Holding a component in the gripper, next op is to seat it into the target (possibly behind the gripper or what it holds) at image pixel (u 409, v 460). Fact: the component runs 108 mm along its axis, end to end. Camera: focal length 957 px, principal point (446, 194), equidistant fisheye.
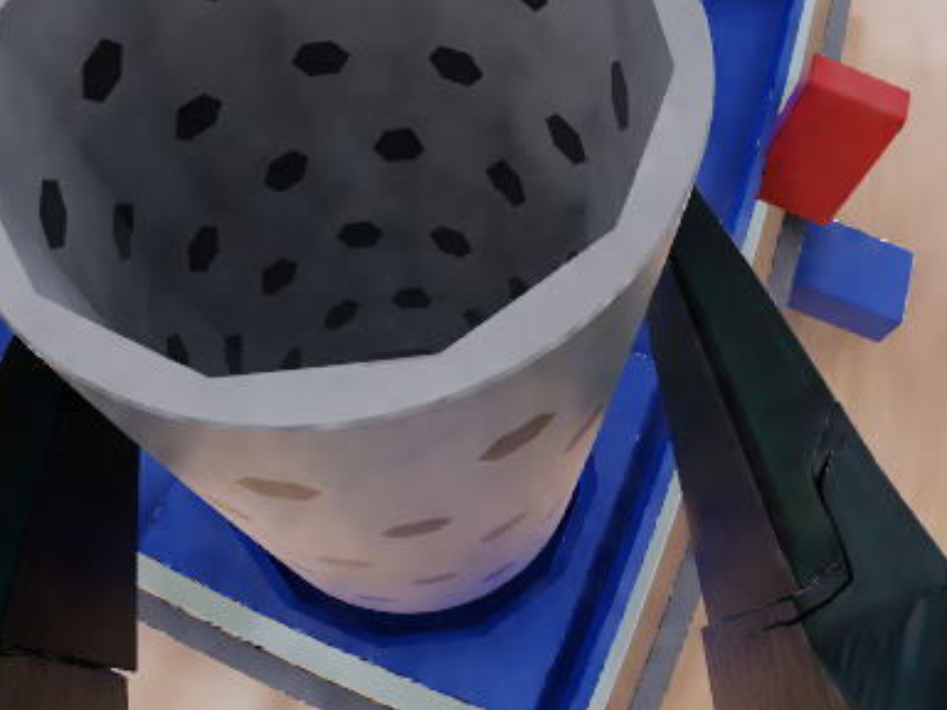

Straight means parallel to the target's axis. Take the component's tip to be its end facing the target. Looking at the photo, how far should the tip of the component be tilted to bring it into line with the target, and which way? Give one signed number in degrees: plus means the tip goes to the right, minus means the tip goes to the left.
-4.4°

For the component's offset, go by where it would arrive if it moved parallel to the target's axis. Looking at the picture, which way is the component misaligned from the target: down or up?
Up
